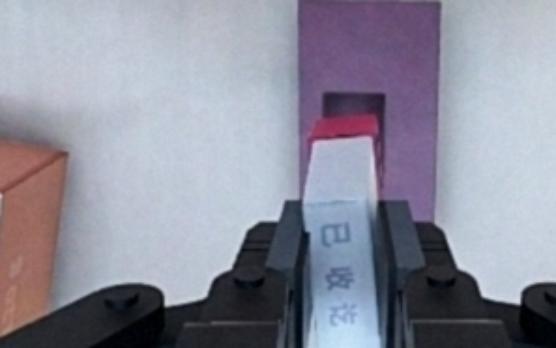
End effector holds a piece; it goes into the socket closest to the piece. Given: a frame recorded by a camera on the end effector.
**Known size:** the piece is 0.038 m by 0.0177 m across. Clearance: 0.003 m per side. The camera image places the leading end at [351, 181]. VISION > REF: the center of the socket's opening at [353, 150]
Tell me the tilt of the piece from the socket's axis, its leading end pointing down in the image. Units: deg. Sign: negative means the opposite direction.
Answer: 0
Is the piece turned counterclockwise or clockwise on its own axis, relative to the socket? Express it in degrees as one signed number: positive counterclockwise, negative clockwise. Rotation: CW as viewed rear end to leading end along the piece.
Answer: +6
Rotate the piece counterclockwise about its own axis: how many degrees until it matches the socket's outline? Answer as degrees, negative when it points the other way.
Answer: -6
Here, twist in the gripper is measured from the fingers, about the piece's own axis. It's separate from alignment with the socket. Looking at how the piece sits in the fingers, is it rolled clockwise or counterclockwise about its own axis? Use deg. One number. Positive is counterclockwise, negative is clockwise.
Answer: +6
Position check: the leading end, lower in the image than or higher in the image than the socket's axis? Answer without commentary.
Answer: higher
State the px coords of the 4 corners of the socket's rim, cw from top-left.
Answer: [321, 92], [385, 92], [383, 206], [321, 206]
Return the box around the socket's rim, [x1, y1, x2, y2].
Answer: [321, 92, 385, 206]
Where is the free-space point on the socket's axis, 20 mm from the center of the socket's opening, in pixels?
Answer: [352, 165]
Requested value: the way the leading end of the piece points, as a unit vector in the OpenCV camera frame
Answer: [-0.04, -0.17, 0.99]
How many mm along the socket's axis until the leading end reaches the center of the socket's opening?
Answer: Can't tell exactly from nearly end-on: about 41 to 69 mm. A look from the side would help.
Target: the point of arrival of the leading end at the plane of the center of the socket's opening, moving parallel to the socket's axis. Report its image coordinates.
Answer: [353, 131]
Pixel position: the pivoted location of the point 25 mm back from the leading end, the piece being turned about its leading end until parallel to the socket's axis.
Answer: [349, 211]
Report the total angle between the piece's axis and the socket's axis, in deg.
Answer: 1
